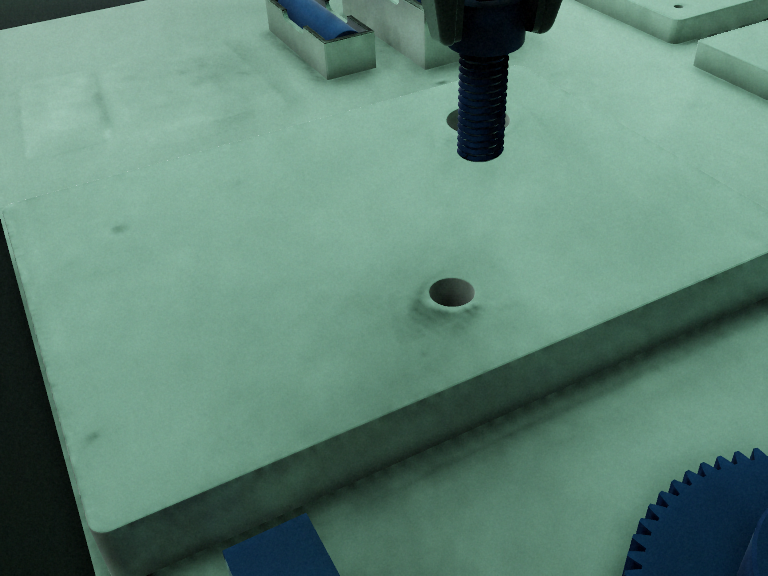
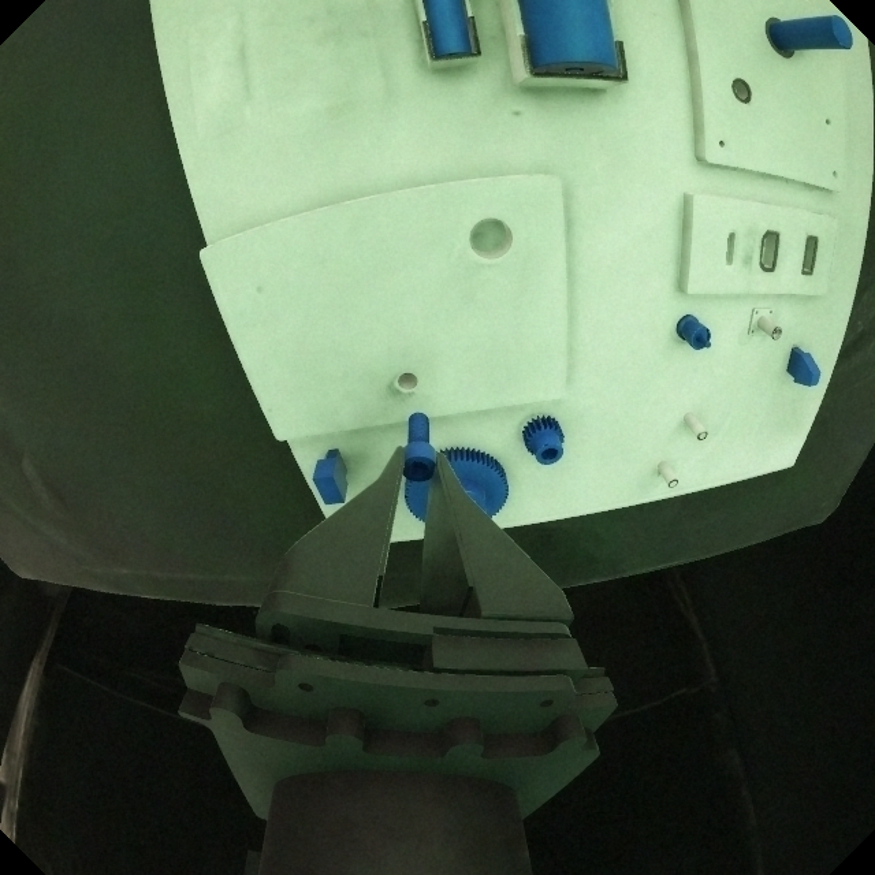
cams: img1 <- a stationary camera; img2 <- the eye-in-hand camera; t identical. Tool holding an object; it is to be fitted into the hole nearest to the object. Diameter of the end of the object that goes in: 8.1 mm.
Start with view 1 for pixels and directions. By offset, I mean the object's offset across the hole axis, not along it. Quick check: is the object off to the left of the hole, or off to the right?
It's off to the right.
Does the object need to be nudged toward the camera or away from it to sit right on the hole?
Toward it
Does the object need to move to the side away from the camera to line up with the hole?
No
